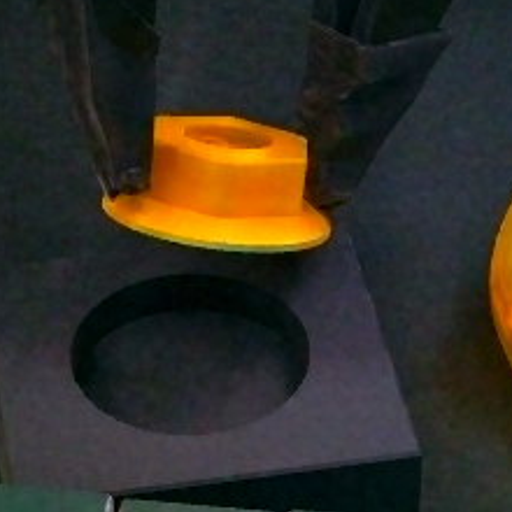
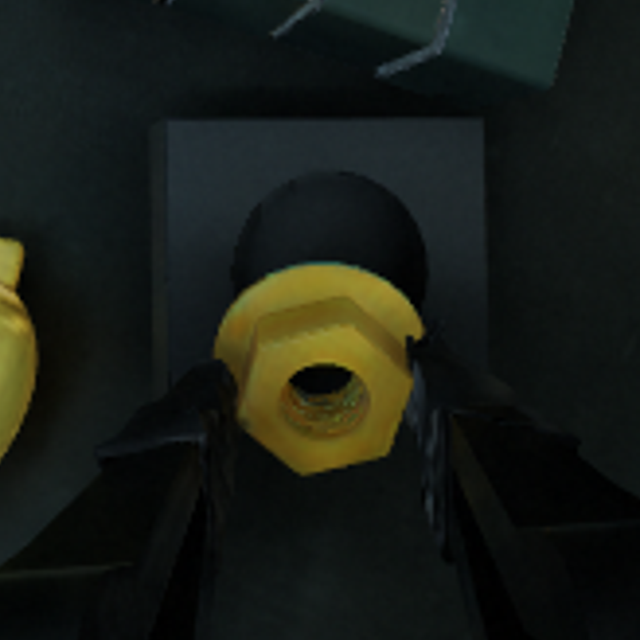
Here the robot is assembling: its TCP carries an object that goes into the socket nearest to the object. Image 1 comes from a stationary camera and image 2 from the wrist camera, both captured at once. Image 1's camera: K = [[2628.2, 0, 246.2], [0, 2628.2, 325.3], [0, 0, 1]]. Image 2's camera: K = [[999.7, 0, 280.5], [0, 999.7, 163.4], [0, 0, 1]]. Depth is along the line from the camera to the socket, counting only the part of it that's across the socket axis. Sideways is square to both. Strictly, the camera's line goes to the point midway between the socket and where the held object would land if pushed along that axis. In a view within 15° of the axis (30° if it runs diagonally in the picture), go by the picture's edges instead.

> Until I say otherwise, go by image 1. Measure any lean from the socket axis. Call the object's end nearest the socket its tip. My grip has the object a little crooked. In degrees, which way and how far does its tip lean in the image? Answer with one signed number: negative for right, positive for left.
8°

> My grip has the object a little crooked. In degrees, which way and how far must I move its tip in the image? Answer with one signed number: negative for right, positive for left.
-8°

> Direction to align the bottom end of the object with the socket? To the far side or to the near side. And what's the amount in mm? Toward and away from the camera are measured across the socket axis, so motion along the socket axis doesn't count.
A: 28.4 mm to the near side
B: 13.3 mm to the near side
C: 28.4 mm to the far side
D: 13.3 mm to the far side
B

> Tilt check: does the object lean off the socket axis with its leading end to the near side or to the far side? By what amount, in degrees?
near side, 24 degrees

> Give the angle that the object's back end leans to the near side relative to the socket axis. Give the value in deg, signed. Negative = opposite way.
-24

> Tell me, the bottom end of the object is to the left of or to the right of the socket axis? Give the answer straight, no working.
right

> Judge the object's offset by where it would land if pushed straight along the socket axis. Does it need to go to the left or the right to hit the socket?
left
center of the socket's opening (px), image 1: [190, 351]
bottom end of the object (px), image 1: [216, 217]
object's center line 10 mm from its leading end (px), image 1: [225, 153]
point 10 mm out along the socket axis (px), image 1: [188, 301]
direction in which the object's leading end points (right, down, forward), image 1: [-0.13, 0.94, 0.30]
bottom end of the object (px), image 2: [320, 358]
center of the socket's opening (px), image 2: [332, 272]
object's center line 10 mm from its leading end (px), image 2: [323, 393]
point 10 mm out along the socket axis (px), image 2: [348, 276]
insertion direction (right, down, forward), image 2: [-0.22, 0.03, 0.97]
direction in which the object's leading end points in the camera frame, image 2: [-0.01, -0.35, 0.94]
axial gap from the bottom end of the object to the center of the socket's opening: 15.0 mm
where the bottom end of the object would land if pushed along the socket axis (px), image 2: [298, 344]
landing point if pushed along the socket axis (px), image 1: [218, 292]
